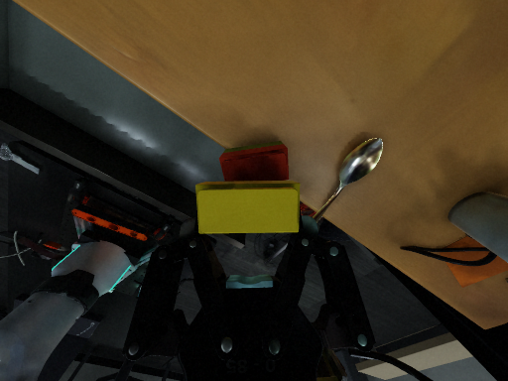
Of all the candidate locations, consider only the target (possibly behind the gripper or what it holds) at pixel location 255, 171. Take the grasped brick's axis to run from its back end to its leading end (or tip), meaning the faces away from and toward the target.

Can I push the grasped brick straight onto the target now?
Not yet. Tilt the grasped brick's back end 19 deg away from the camera, pivoting on its leading end. Turn it 8 deg counterclockwise, as seen from its back end. Move the grasped brick 4.4 mm right and 10.8 mm toward the camera. Then slide it straight on.
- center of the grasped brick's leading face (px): (249, 202)
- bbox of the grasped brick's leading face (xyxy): [205, 180, 292, 223]
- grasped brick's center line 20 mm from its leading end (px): (248, 209)
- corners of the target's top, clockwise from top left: (220, 161), (286, 152), (287, 180), (227, 187)
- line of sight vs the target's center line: 20 deg
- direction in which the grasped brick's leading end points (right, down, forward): [0.00, -0.15, 0.99]
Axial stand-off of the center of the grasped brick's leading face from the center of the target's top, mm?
Unclear at this size: roughly 34 to 49 mm. A closer look would help.
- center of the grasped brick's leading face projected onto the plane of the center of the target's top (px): (250, 181)
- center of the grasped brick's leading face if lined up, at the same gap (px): (255, 189)
